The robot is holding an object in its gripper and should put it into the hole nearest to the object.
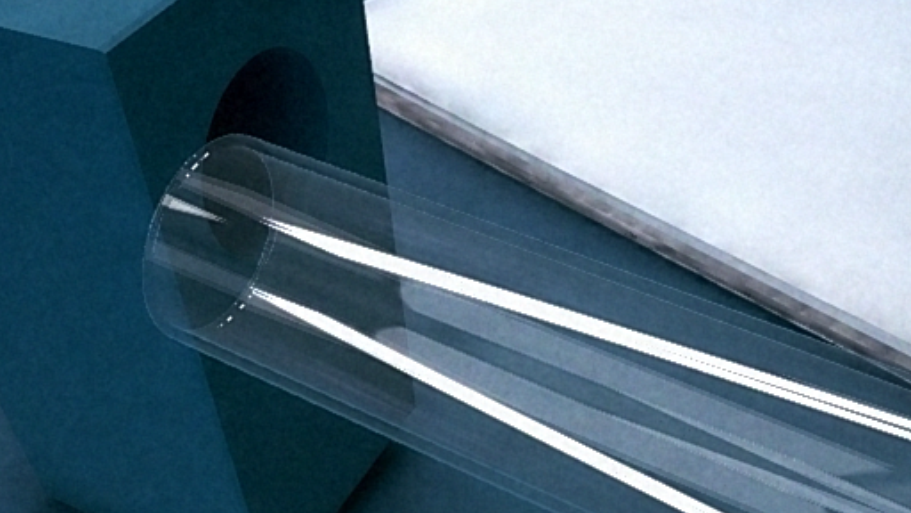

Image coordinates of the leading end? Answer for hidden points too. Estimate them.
(212, 238)

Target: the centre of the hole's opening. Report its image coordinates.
(269, 155)

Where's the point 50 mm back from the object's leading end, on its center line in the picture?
(741, 454)

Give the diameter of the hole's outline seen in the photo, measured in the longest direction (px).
216 px

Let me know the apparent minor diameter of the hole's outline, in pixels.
120 px

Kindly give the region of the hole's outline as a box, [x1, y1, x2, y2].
[202, 46, 328, 258]

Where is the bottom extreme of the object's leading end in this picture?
(179, 339)

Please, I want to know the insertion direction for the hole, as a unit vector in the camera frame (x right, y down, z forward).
[-0.86, -0.30, 0.42]

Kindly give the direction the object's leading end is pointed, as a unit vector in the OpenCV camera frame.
[-0.85, -0.37, 0.37]

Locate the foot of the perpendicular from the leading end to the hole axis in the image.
(276, 157)

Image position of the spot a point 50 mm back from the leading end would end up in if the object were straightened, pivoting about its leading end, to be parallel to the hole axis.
(756, 406)

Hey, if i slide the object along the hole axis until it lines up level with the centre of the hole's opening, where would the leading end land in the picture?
(205, 236)

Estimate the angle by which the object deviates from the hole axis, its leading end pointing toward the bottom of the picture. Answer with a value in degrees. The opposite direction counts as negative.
-4

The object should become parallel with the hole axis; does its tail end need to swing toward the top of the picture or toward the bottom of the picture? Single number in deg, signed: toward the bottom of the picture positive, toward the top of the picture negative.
-4

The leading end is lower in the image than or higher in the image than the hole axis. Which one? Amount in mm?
lower, 8.8 mm

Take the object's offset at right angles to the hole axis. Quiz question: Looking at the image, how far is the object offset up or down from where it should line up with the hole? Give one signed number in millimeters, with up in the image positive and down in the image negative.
-8.8 mm

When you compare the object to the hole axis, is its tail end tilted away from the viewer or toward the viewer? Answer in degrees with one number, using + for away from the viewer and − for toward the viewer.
+2

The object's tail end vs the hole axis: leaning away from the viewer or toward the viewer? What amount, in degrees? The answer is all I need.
away, 2°

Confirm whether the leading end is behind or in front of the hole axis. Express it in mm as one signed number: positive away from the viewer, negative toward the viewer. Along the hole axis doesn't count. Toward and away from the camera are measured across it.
-6.6

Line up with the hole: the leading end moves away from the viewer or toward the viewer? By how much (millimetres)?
away, 6.6 mm
